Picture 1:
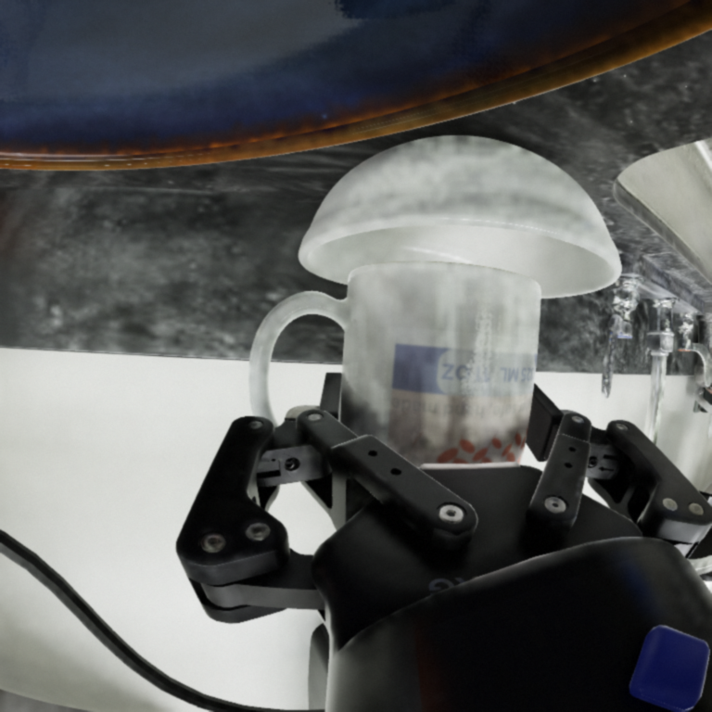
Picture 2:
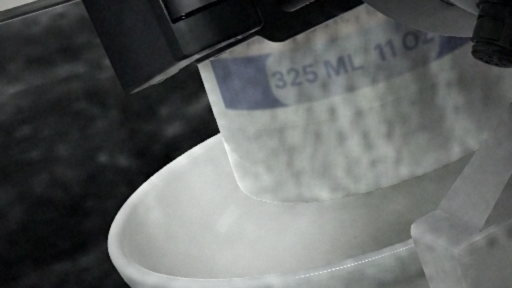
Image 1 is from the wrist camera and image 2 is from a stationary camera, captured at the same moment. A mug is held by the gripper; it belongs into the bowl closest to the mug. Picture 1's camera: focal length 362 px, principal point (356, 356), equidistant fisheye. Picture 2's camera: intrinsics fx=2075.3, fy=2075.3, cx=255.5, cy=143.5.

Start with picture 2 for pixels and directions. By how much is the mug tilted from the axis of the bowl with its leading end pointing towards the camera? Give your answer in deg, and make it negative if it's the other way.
2
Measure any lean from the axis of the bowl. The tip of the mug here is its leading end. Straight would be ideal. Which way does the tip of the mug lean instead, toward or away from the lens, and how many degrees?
Toward the lens, 2°
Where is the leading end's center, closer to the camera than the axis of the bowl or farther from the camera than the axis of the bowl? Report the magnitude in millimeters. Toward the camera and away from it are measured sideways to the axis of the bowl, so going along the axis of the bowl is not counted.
3.2 mm closer
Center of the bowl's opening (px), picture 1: (460, 276)
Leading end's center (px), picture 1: (444, 280)
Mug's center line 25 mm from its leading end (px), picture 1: (441, 339)
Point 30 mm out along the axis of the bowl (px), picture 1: (457, 343)
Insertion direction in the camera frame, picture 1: [0.06, -1.00, -0.03]
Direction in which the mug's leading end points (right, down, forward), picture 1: [0.07, -1.00, -0.07]
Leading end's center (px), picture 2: (380, 142)
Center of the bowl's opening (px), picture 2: (349, 161)
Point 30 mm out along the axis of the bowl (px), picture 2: (317, 62)
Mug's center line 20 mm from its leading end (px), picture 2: (359, 74)
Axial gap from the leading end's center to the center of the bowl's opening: 3.9 mm
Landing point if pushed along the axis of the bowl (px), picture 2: (384, 154)
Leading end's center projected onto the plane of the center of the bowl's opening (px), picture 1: (445, 271)
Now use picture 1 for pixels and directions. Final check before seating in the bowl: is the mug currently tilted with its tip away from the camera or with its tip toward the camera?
It is tilted with its tip 2° toward the camera.
